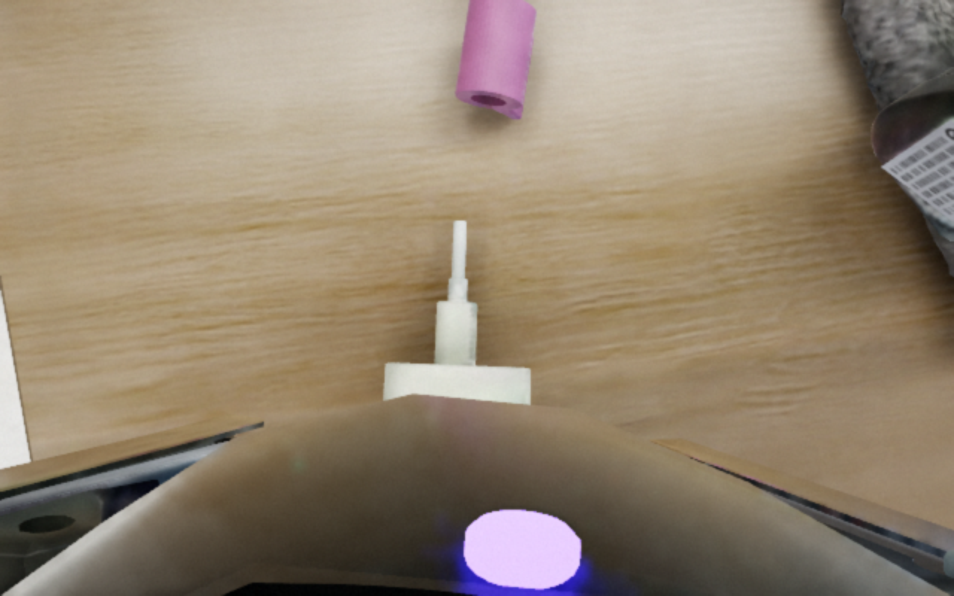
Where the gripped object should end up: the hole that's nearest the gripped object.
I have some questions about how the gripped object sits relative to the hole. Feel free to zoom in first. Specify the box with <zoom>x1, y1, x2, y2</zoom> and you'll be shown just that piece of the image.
<zoom>320, 40, 660, 380</zoom>
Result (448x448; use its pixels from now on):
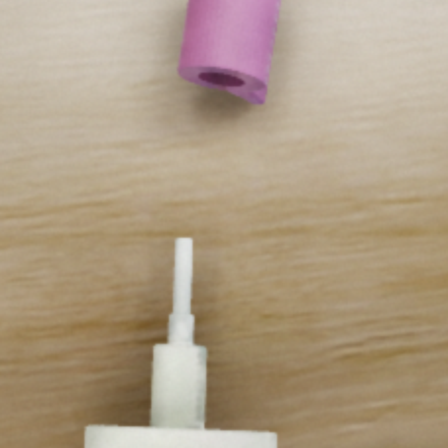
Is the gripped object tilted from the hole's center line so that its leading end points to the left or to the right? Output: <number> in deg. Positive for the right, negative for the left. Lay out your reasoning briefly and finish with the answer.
Leading end at (184, 240)
30 mm back along its center line: (178, 377)
If it were straight, that would be at (163, 377)
The difference has a component of 15.2 px to the right
At about 4.7 px/mm, that's 15.2 / 4.7 = 3.2 mm
Its rear end leans asin(3.2 / 30) = 6° that way, so its leading end points to the left
Answer: -6
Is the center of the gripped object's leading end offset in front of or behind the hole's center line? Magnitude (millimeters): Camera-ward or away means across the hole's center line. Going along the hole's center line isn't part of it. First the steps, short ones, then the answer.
Leading end at (184, 240), hole at (221, 79)
Gap along the axis ≈ 35.5 mm
Pushed straight in, it lands at (209, 74)
Its miss has a component of 2.7 px toward the viewer
Scale that way ≈ 1.17 px/mm
Offset = 2.7 / 1.17 = 2.3 mm
Answer: in front, 2.3 mm
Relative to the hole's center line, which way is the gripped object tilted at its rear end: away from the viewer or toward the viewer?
toward
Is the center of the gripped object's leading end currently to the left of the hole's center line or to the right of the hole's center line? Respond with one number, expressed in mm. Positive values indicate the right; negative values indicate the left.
-2.7
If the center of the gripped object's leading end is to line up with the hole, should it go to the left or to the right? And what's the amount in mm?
right, 2.7 mm
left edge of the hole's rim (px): (197, 75)
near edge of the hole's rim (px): (222, 73)
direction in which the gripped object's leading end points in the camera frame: [0.03, -0.98, 0.20]
